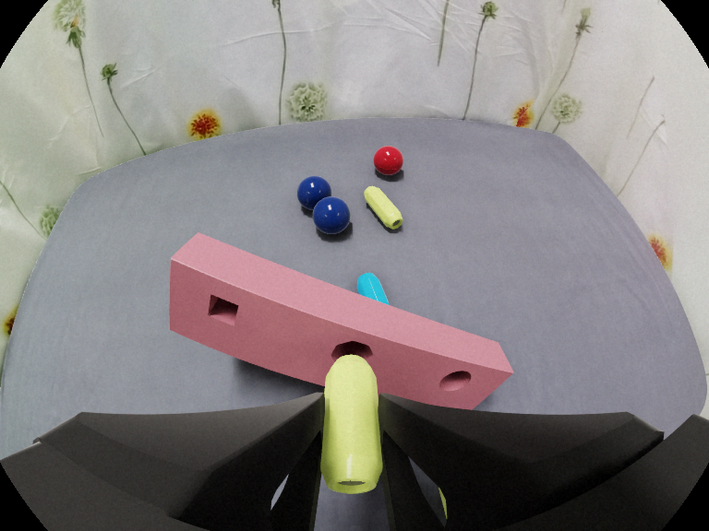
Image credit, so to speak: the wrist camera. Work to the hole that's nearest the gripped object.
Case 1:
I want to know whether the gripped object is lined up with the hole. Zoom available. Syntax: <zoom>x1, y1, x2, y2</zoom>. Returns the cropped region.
<zoom>120, 201, 450, 531</zoom>
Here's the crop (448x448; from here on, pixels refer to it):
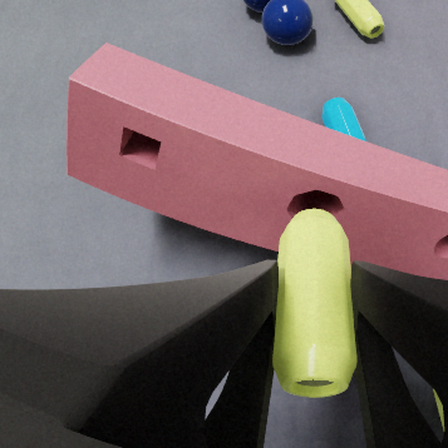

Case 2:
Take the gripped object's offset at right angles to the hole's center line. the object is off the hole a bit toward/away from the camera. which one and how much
toward, 11.0 mm

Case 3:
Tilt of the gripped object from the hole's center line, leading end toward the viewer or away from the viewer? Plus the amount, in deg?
6° away

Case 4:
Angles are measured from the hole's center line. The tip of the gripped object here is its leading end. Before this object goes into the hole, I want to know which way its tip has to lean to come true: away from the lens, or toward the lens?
Toward the lens
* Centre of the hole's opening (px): [315, 210]
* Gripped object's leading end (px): [313, 224]
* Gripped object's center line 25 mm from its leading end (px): [314, 292]
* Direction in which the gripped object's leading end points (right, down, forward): [-0.01, -0.40, 0.91]
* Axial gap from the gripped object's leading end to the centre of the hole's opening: 15.8 mm
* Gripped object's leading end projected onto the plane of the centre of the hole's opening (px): [313, 187]
